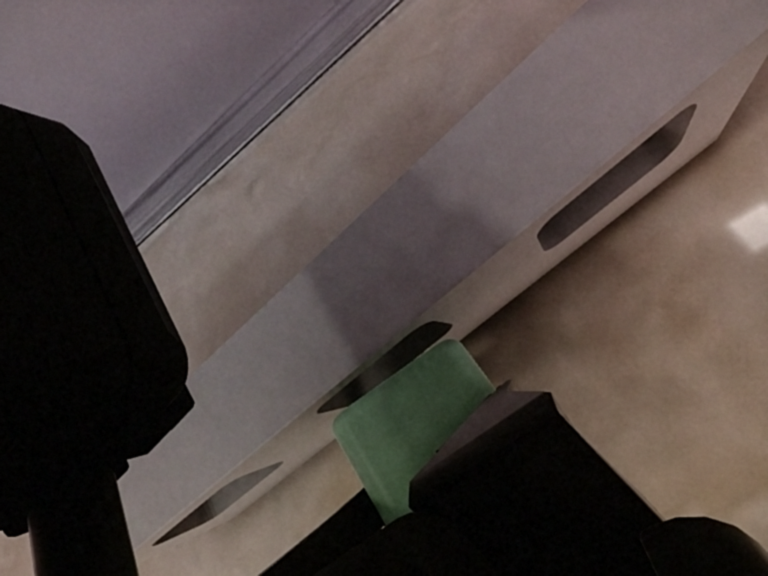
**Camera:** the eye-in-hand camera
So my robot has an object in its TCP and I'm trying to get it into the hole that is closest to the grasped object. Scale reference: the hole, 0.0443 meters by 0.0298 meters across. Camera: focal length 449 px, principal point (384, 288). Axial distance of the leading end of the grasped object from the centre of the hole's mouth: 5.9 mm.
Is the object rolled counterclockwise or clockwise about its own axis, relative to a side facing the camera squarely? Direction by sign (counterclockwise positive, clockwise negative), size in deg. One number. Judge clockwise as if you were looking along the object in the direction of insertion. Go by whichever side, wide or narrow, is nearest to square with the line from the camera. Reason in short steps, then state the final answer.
Across its leading end, its midline runs from (338, 422) to (453, 340)
Square to the camera, that would run from (336, 422) to (453, 342)
So it's rolled about 5° counterclockwise
Answer: 5
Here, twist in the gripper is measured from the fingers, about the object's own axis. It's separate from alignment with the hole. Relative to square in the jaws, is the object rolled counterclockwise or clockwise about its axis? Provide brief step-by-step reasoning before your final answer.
Across its leading end, its midline runs from (338, 422) to (453, 340)
Square in the fingers, that would run from (348, 420) to (449, 338)
So it's rolled about 20° clockwise
Answer: Clockwise
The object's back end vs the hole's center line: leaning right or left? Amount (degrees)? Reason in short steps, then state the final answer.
Leading end at (396, 381)
20 mm back along its center line: (437, 443)
If it were straight, that would be at (437, 443)
The difference has a component of 0.1 px left
At about 3.75 px/mm, that's 0.1 / 3.75 = 0.0 mm
Its back end leans asin(0.0 / 20) = 0° that way
Answer: 0°
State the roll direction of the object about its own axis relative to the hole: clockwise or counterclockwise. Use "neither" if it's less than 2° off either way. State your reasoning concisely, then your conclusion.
Across its leading end, its midline runs from (338, 422) to (453, 340)
Matched to the hole, that would run from (346, 421) to (450, 338)
So it's rolled about 16° clockwise
Answer: Clockwise
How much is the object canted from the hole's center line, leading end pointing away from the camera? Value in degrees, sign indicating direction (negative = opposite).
0
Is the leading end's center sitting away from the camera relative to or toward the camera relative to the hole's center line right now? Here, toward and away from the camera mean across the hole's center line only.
Toward
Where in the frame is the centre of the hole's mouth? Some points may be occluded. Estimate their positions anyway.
(387, 367)
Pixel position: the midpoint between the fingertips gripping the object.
(458, 448)
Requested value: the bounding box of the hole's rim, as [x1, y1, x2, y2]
[308, 319, 457, 416]
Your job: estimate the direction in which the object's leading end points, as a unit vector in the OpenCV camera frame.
[-0.54, -0.76, 0.36]
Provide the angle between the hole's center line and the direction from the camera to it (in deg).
78°
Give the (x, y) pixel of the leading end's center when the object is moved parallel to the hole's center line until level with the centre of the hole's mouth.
(385, 364)
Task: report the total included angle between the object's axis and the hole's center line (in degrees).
0°
